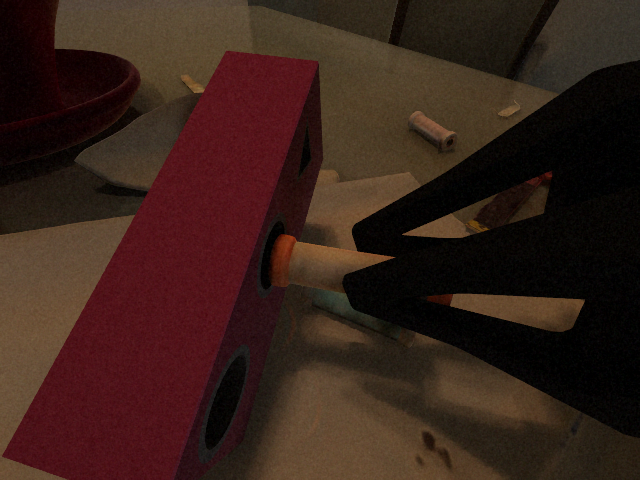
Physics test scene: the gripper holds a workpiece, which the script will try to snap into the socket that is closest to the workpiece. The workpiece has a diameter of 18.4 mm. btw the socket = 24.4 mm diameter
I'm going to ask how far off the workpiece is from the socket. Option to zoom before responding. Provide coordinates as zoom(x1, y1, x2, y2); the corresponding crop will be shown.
zoom(220, 160, 360, 300)
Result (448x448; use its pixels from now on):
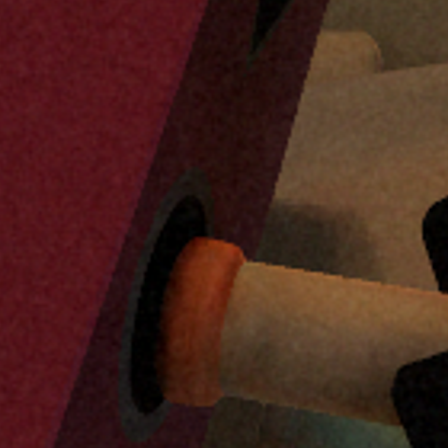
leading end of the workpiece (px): (178, 317)
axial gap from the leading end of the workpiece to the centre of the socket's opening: 1 mm
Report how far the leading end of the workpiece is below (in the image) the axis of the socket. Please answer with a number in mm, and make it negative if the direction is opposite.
1
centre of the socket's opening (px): (172, 304)
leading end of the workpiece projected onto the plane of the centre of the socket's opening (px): (173, 316)
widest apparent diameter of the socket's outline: 224 px
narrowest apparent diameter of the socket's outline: 60 px
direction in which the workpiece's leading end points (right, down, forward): [-0.98, -0.15, 0.13]
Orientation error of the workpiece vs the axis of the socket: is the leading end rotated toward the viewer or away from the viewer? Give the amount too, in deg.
away, 0.6°
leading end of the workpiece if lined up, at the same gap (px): (177, 305)
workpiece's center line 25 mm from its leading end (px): (400, 354)
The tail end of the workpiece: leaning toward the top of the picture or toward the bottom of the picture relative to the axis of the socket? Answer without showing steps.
up
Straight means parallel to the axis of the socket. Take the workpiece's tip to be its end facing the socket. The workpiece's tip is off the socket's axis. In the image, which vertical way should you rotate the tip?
Up
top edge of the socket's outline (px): (196, 196)
